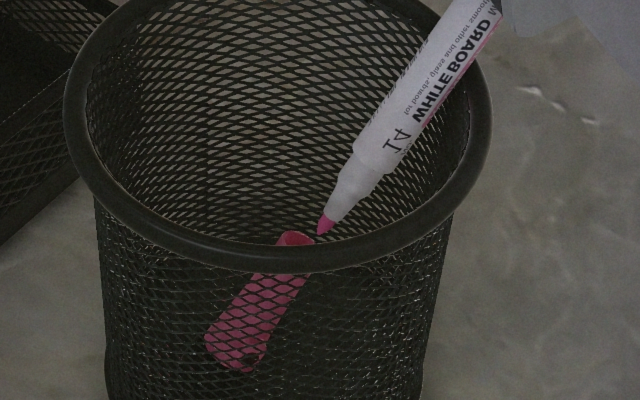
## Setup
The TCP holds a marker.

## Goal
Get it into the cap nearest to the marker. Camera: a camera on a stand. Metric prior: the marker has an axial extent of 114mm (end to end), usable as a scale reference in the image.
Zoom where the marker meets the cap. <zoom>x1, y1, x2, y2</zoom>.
<zoom>230, 140, 420, 330</zoom>
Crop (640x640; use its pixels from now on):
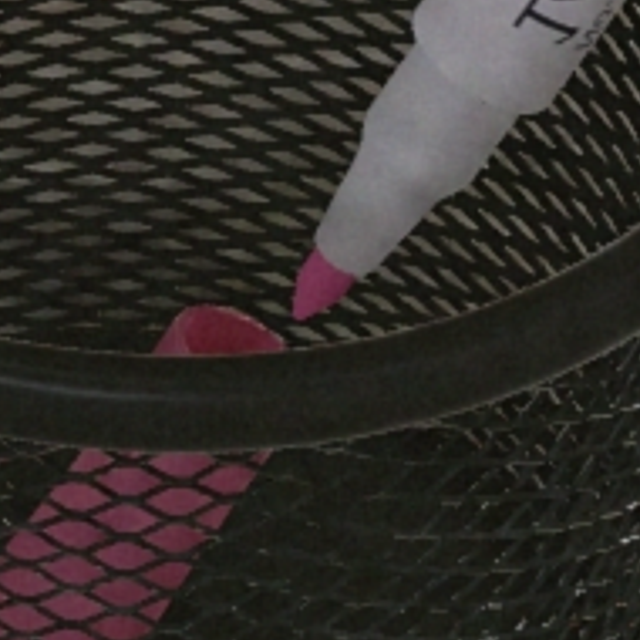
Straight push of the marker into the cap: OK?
Yes. It's lined up and straight, so push it straight in.
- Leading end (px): (297, 316)
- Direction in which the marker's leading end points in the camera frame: [-0.50, 0.72, 0.48]
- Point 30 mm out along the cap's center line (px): (467, 41)
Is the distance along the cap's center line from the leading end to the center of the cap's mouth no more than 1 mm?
No
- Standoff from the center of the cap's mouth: 4.9 mm
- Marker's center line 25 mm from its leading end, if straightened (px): (486, 50)
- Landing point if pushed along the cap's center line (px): (262, 366)
